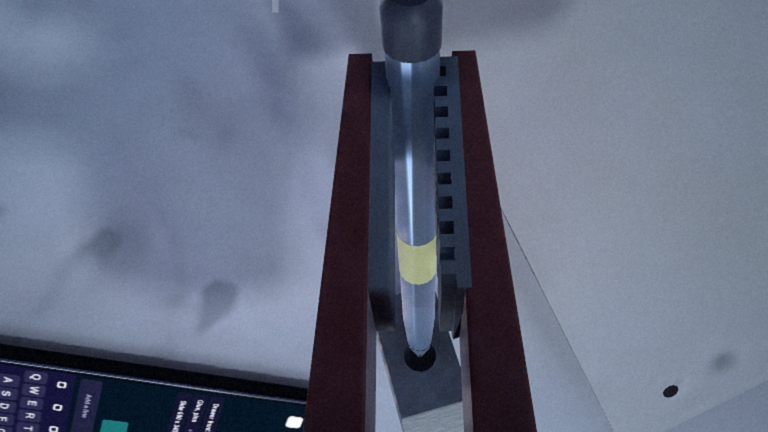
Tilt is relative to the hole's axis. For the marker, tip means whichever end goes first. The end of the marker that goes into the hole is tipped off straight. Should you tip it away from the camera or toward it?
away
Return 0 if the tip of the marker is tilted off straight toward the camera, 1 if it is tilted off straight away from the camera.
0
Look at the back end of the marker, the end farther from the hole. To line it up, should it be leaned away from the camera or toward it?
Toward it
